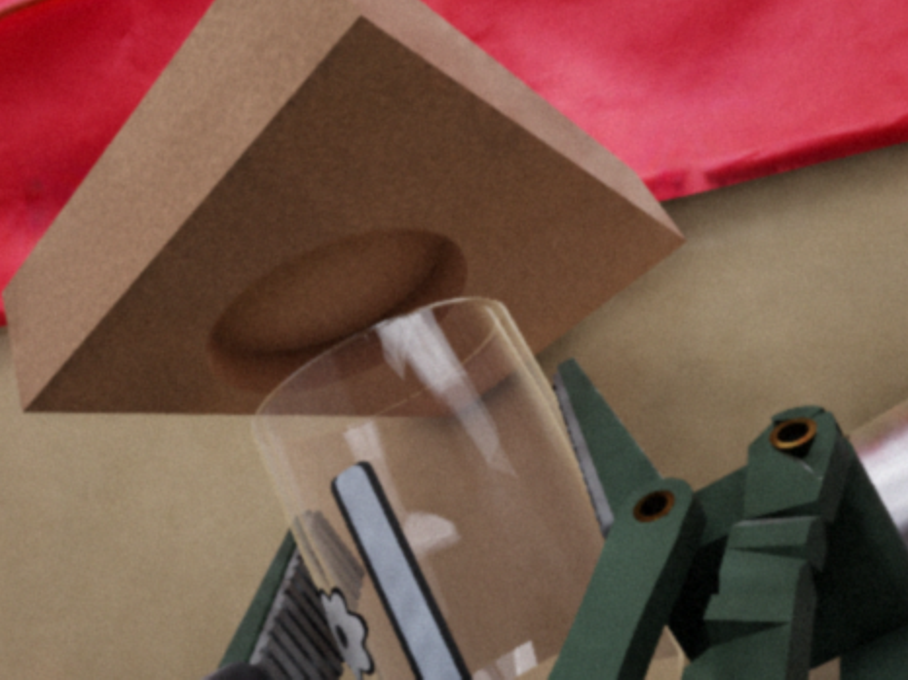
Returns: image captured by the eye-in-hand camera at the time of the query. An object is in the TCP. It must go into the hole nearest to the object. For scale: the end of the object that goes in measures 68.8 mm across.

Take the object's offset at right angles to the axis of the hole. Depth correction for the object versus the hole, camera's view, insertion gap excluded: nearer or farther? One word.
farther
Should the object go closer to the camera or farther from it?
Farther
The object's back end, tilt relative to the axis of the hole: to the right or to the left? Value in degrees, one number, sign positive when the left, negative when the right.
-1.9
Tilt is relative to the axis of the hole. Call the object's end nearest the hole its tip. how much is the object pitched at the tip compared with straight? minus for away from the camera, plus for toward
+6.0°
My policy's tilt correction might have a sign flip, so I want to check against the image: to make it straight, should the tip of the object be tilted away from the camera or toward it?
The tip should be tilted away from the camera.
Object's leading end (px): (383, 374)
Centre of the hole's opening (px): (344, 320)
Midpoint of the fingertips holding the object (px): (453, 467)
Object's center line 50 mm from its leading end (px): (478, 565)
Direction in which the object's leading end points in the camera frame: [-0.45, -0.82, 0.34]
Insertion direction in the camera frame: [-0.42, -0.80, 0.44]
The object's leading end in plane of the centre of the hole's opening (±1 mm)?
No
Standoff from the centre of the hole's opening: 23.3 mm
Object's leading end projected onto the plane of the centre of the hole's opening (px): (350, 300)
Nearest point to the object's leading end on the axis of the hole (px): (376, 392)
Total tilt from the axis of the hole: 6.3 deg
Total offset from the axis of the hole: 9.4 mm
